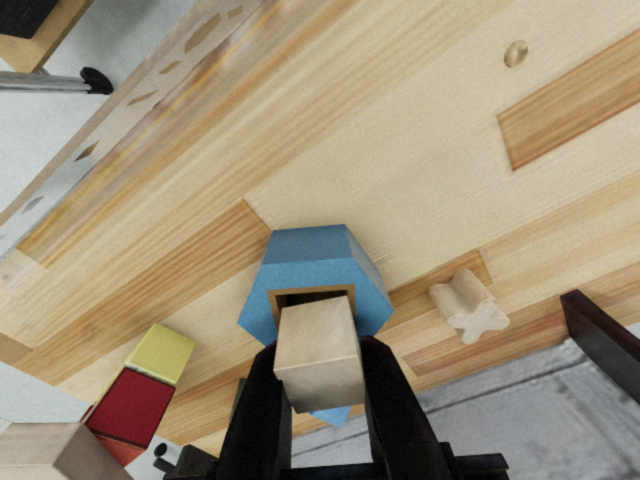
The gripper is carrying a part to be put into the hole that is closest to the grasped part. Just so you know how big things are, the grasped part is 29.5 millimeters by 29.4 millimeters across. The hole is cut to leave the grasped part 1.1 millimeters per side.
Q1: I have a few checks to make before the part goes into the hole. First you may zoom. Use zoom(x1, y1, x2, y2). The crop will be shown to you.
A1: zoom(240, 230, 400, 390)
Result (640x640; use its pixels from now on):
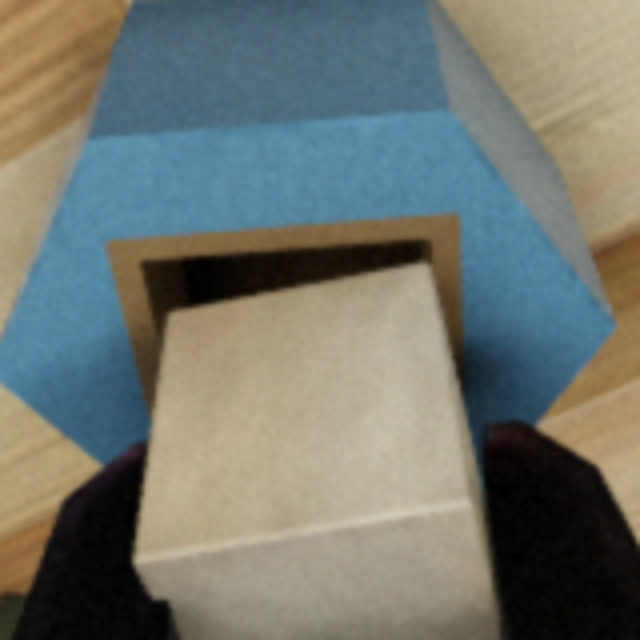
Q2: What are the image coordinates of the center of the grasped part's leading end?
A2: (326, 376)
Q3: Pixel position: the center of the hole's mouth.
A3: (299, 354)
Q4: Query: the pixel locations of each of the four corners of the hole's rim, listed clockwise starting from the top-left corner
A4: (139, 260), (431, 238), (440, 437), (184, 455)
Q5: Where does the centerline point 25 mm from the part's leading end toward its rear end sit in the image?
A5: (335, 583)
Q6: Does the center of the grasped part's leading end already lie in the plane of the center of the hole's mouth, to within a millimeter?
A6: Yes
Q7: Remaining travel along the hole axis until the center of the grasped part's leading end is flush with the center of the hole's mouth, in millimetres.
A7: 0 mm
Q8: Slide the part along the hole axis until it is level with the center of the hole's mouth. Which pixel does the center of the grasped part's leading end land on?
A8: (326, 373)
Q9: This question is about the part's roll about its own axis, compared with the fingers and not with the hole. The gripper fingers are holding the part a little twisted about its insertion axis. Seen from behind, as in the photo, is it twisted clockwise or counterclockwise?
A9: Counterclockwise
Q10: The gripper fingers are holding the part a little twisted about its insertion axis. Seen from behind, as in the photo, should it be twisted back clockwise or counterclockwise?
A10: Clockwise
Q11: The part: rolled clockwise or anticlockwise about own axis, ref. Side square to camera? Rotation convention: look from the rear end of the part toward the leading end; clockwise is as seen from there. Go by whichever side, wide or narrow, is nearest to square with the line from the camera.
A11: Anticlockwise
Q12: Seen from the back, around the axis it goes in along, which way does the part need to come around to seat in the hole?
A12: Clockwise
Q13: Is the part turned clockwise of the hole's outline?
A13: No.
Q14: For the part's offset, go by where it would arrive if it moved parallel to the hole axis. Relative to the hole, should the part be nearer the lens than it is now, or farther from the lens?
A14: Nearer
